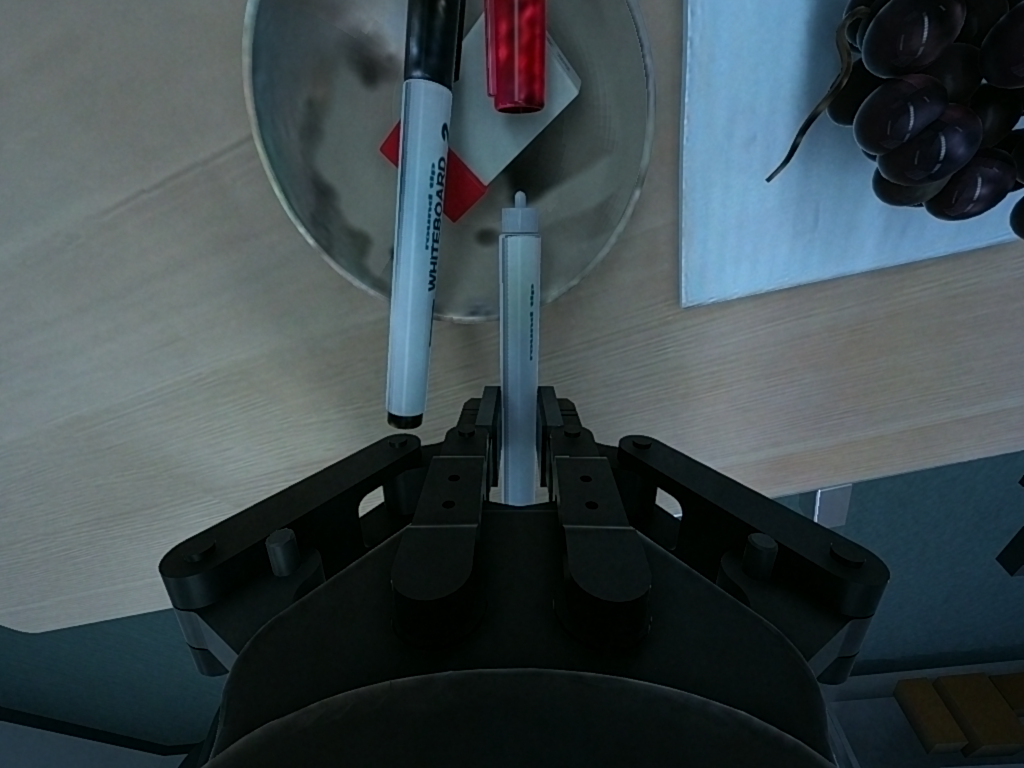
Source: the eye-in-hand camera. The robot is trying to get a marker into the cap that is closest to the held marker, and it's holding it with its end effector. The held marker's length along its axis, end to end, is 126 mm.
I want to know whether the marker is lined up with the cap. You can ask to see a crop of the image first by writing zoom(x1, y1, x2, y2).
zoom(390, 0, 680, 290)
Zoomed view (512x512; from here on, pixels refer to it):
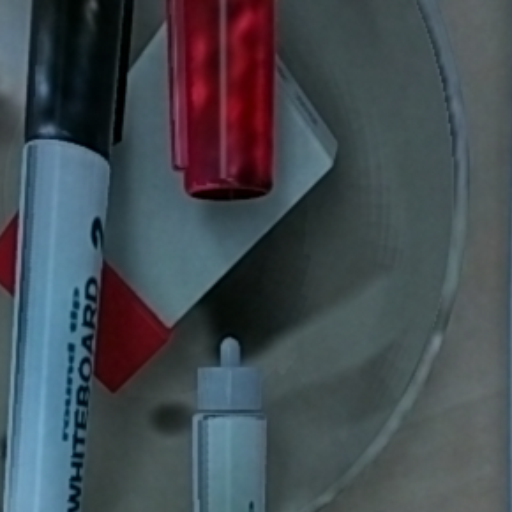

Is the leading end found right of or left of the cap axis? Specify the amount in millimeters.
right, 0.1 mm

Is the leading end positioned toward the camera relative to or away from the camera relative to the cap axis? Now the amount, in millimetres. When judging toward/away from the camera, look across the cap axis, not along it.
toward, 2.2 mm

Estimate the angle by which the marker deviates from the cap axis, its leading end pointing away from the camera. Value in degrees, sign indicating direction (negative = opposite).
+5.2

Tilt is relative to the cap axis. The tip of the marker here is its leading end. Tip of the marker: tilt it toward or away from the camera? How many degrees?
Toward, 5.2°

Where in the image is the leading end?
(229, 337)

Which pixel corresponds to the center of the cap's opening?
(228, 194)

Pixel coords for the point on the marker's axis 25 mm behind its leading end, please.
(229, 482)

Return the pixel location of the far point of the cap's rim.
(228, 200)

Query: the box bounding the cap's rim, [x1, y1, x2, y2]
[190, 188, 265, 200]

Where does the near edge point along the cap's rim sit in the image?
(228, 188)

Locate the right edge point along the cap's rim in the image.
(266, 193)

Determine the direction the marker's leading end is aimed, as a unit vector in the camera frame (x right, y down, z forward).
[0.00, -0.94, -0.35]

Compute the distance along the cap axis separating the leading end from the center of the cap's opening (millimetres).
21.7 mm

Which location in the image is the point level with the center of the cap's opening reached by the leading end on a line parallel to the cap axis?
(229, 192)

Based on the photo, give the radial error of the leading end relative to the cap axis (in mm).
2.2 mm
